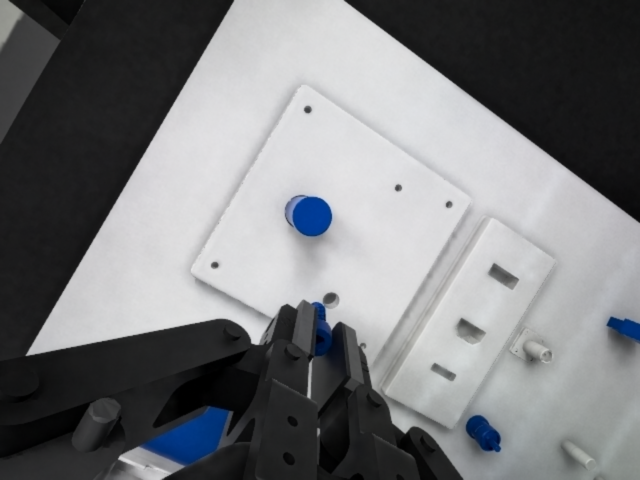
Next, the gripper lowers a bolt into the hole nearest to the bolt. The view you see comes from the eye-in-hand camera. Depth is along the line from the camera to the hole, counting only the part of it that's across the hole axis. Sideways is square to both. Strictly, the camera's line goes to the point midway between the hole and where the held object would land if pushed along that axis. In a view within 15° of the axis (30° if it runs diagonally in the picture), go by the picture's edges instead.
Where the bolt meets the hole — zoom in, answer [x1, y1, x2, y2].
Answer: [260, 260, 360, 360]
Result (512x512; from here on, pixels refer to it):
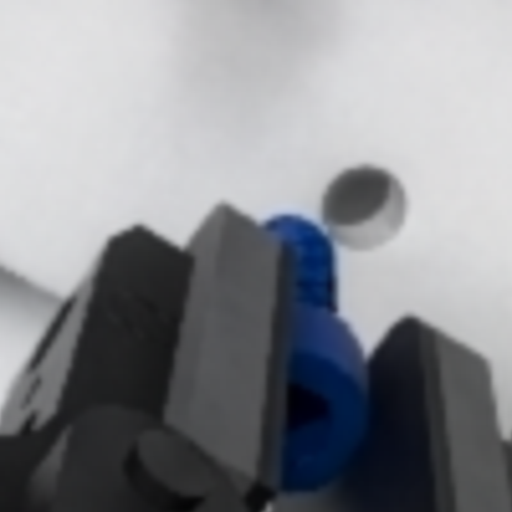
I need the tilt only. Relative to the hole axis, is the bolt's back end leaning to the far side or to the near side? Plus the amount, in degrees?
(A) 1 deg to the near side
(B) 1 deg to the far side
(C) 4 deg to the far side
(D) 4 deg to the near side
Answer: C
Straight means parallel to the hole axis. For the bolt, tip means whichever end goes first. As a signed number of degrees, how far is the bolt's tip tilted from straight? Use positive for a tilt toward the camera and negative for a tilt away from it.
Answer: +4°
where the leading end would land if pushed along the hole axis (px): (256, 182)
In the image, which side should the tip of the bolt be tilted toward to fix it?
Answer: Left
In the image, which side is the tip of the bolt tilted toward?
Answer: Right
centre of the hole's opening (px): (364, 209)
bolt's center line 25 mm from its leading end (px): (286, 401)
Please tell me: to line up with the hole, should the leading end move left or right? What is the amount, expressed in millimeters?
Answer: right, 8.4 mm
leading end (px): (290, 255)
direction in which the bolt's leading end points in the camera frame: [0.00, -0.27, 0.96]
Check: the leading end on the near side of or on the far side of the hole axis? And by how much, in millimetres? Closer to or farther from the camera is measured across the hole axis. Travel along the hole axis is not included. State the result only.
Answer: near side, 8.4 mm
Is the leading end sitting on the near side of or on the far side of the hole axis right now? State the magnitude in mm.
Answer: near side, 8.4 mm
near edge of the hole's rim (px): (344, 173)
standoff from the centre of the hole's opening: 24.9 mm
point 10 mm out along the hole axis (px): (382, 237)
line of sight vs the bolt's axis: 26 deg
